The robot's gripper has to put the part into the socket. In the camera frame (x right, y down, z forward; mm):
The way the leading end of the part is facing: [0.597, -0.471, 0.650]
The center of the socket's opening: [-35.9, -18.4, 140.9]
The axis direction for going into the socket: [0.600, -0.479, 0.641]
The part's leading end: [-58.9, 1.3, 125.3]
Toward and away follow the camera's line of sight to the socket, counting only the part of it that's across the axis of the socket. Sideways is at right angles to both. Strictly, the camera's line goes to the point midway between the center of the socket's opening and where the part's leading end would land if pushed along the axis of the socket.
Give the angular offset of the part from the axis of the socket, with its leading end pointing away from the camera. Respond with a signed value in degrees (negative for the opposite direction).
1
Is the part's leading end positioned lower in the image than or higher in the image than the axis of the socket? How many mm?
lower, 3 mm
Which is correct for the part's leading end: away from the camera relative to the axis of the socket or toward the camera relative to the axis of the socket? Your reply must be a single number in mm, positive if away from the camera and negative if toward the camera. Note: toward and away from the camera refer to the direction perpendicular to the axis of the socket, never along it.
7
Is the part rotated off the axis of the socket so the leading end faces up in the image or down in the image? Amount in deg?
0°
